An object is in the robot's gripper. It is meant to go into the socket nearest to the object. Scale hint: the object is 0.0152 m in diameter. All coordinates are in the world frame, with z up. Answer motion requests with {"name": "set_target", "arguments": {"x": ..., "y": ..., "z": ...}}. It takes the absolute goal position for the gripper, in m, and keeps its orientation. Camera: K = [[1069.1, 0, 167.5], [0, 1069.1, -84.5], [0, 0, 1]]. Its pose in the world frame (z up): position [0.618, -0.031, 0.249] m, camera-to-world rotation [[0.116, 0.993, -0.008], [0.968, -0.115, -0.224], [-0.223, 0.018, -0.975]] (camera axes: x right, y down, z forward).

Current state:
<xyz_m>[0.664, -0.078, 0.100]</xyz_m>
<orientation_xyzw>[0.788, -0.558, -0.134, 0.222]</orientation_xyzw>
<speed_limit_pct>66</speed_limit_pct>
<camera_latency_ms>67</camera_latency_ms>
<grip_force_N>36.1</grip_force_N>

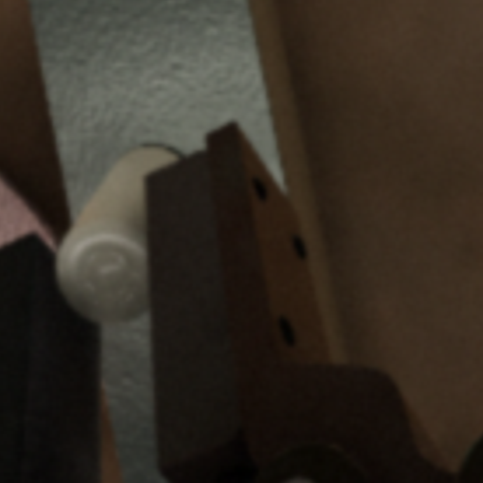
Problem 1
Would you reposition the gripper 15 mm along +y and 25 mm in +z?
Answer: {"name": "set_target", "arguments": {"x": 0.664, "y": -0.063, "z": 0.125}}
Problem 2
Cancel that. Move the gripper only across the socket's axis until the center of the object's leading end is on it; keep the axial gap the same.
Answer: {"name": "set_target", "arguments": {"x": 0.667, "y": -0.080, "z": 0.100}}
